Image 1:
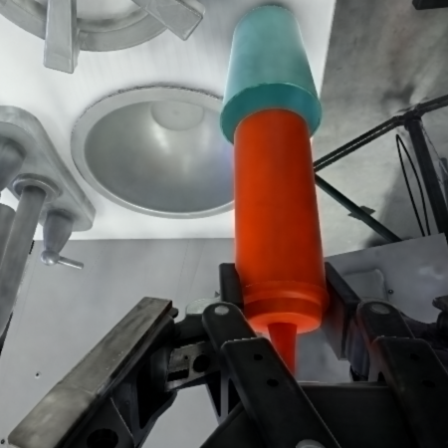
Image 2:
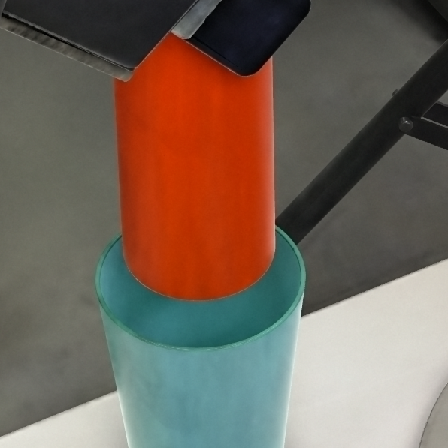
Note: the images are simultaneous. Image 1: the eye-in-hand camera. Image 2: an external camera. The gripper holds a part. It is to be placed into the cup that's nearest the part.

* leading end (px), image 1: (270, 134)
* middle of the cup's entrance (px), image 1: (269, 122)
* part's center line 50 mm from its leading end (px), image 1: (276, 224)
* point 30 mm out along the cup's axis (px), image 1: (271, 171)
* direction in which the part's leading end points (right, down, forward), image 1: [0.06, -0.87, 0.49]
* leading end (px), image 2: (199, 250)
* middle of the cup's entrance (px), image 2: (200, 275)
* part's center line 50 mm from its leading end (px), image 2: (193, 82)
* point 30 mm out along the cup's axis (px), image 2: (196, 179)
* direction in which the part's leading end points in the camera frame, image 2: [0.05, 0.73, 0.68]
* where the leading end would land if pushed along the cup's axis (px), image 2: (199, 274)
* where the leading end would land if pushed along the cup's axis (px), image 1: (270, 122)

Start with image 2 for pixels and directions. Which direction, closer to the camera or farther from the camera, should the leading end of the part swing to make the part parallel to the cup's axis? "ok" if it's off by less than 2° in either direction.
ok

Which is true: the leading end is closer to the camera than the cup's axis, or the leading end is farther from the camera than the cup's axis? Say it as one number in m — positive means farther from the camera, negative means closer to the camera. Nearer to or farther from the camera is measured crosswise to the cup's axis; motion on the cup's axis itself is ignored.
0.000
